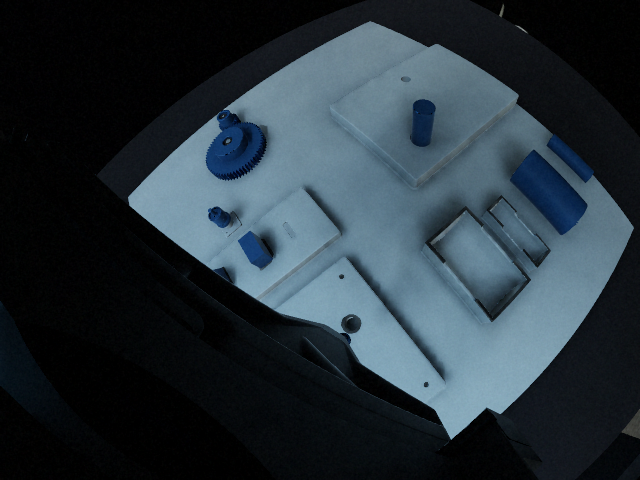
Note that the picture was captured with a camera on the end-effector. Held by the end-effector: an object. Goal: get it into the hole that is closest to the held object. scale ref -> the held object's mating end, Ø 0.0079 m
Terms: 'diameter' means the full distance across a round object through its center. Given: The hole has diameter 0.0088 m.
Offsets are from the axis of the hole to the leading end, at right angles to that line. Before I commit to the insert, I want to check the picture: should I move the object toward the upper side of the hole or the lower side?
Move it toward the upper side in the picture.
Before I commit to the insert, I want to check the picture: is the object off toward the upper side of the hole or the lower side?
It's off toward the lower side in the picture.
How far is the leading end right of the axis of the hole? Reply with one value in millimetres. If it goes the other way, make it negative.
0.5
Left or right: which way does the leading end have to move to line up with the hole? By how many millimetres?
left, 0.5 mm
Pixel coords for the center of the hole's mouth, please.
(351, 324)
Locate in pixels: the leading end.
(343, 340)
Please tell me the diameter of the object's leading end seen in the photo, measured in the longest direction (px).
15 px
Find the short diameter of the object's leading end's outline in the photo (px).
14 px
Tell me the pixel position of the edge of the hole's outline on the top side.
(351, 317)
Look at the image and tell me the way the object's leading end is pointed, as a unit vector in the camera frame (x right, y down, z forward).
[0.48, 0.24, 0.84]
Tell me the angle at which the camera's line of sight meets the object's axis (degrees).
25°
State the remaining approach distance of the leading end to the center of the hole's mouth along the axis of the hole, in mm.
Can't tell exactly from nearly end-on: probably 17 to 36 mm. A look from the side would help.
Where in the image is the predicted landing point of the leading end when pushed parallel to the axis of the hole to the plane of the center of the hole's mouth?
(352, 337)
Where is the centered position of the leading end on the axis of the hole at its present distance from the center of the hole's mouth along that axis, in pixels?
(342, 323)
